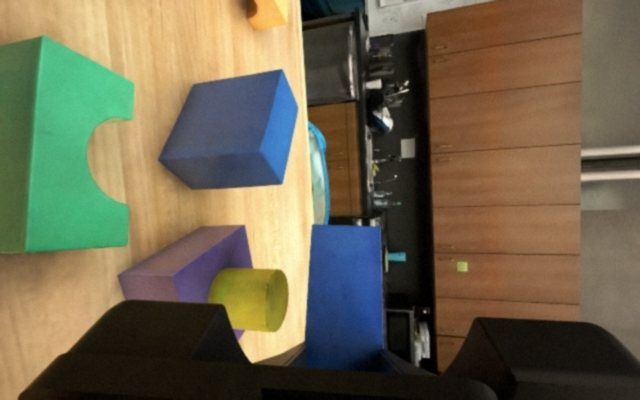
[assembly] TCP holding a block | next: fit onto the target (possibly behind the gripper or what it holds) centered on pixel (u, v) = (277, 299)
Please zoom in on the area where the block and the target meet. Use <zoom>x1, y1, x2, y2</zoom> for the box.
<zoom>100, 140, 360, 400</zoom>
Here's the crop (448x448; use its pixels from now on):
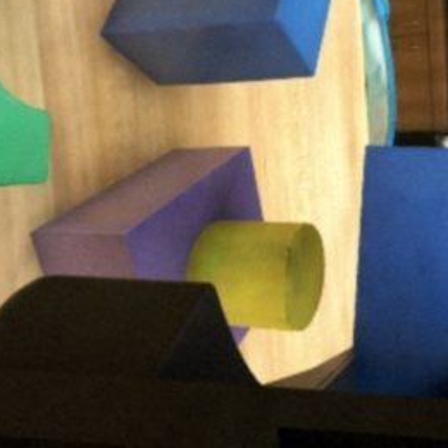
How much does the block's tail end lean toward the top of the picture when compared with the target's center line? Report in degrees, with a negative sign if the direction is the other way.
0.3
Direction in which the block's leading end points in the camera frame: [-1.00, -0.02, 0.08]
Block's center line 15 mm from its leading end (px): [410, 280]
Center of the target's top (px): [306, 275]
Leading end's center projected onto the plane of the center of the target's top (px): [301, 274]
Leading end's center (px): [367, 278]
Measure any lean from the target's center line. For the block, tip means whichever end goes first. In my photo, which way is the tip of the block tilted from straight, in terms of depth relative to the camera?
Toward the camera
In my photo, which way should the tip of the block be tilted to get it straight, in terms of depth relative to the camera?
Away from the camera
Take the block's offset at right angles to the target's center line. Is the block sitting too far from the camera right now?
No
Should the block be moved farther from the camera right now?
Yes
